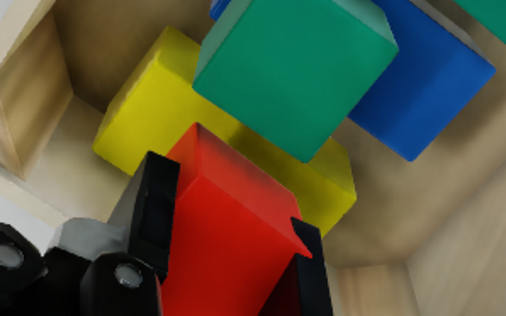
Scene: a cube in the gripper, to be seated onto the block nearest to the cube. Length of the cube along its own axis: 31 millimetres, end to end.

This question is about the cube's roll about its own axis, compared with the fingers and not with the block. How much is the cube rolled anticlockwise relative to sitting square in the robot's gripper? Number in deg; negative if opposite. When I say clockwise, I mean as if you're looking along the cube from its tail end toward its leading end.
-12
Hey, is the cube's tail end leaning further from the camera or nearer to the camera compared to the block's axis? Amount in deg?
Nearer, 3°
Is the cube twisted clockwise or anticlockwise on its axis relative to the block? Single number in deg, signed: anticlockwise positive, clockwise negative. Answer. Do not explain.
-4
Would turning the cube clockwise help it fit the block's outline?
No.
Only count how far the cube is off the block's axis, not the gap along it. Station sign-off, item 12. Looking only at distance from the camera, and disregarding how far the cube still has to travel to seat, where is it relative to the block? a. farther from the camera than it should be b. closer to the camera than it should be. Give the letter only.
b
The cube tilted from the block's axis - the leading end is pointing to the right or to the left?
Left
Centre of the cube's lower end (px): (206, 202)
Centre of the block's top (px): (225, 175)
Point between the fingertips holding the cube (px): (213, 222)
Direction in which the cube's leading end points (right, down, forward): [-0.07, -0.40, 0.91]
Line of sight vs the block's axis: 26°
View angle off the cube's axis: 26°
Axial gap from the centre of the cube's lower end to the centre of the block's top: 17.8 mm
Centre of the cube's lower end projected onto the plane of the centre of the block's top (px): (211, 168)
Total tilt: 6°
